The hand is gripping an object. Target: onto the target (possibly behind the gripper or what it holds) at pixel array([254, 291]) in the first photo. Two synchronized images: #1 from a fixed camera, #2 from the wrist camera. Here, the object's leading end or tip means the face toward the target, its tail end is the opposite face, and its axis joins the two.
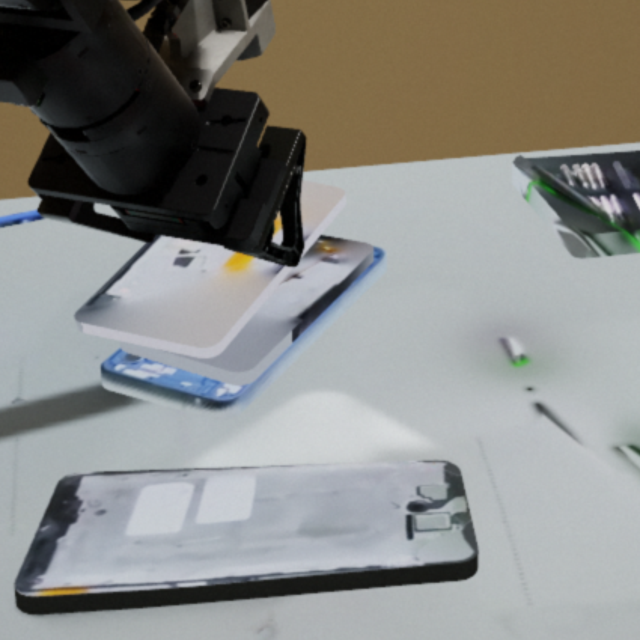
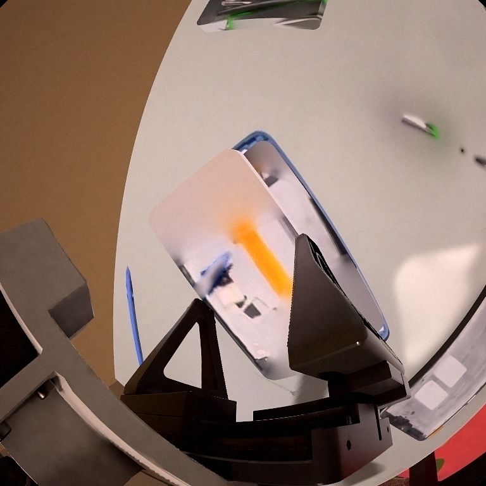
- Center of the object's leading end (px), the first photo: [220, 258]
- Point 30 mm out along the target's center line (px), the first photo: [252, 236]
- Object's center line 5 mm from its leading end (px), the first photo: [219, 250]
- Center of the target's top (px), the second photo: [284, 259]
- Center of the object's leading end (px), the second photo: [255, 280]
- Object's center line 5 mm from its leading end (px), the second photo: [253, 283]
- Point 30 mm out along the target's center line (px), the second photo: [270, 271]
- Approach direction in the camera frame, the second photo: [0.41, -0.15, 0.90]
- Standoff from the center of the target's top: 15 mm
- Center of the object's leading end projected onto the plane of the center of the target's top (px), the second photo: [263, 273]
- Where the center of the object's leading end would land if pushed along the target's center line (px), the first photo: [222, 285]

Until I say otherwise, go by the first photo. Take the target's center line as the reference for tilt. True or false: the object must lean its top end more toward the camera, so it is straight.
False

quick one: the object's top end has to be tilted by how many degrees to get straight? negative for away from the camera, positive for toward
-6.1°

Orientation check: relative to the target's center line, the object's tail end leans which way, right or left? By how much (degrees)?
Left, 6.0 deg

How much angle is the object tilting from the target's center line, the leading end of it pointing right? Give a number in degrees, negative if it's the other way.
6.0

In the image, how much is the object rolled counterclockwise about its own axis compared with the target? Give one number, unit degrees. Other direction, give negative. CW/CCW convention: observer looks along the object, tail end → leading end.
0.8

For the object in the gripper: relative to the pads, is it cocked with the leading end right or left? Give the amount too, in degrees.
Unclear from this view: probably between 15.0 deg left and 18.0 deg right. I'd look again from closer, or from another side.

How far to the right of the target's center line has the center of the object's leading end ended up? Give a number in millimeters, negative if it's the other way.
-16

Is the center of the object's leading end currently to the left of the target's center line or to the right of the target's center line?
Left

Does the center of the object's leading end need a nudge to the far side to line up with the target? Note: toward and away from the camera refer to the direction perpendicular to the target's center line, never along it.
No

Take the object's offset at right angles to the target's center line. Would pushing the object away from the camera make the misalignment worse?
Yes
